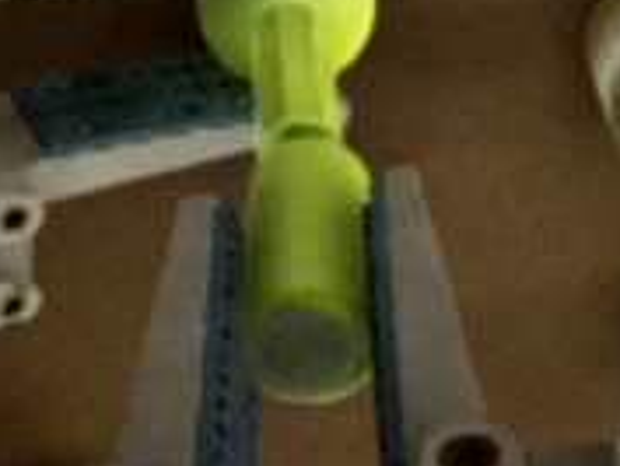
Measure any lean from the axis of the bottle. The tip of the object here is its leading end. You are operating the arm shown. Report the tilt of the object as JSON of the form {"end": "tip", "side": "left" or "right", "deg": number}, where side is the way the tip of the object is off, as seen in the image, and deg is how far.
{"end": "tip", "side": "right", "deg": 3.1}
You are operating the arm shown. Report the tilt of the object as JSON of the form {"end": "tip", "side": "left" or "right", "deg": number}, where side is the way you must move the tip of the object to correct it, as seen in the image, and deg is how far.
{"end": "tip", "side": "left", "deg": 3.1}
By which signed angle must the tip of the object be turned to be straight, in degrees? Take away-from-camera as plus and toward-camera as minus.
-3.4°
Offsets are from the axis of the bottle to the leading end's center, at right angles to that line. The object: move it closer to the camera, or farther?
Farther
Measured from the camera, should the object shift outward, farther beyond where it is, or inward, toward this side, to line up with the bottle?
Outward
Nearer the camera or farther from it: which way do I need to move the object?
Farther from it.
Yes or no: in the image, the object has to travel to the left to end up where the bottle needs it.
Yes
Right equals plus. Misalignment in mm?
0.8 mm
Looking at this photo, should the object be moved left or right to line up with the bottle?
It should be moved left.
